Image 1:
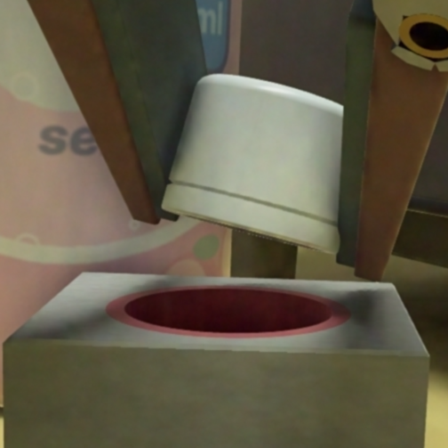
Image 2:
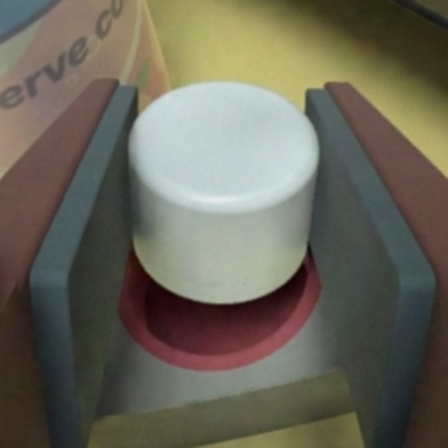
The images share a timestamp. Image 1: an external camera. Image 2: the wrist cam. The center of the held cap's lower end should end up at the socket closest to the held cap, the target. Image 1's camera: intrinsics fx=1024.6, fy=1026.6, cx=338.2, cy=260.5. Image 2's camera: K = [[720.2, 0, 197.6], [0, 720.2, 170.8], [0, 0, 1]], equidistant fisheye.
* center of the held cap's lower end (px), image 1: (249, 232)
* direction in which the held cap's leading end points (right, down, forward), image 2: [0.00, 0.72, 0.70]
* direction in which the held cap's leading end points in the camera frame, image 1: [-0.25, 0.97, -0.02]
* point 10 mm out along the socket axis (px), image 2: (205, 239)

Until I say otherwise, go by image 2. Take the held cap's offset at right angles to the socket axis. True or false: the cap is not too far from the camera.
True

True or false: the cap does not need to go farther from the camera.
False
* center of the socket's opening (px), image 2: (215, 268)
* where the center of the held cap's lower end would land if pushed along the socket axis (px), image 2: (231, 267)
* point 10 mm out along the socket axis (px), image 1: (231, 241)
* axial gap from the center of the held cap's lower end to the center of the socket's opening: 12 mm

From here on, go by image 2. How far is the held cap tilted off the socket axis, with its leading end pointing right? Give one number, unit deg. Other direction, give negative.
-14

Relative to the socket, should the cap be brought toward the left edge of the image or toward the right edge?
It should be brought toward the left edge.

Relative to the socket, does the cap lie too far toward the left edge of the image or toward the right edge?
It lies too far toward the right edge.
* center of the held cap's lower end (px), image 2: (220, 233)
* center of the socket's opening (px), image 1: (229, 308)
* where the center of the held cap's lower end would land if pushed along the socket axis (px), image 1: (247, 310)

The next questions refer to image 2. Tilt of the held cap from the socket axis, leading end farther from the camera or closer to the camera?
closer
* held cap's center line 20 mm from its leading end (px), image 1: (284, 99)
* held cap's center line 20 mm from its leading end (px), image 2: (224, 134)
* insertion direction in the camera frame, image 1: [-0.04, 0.99, 0.16]
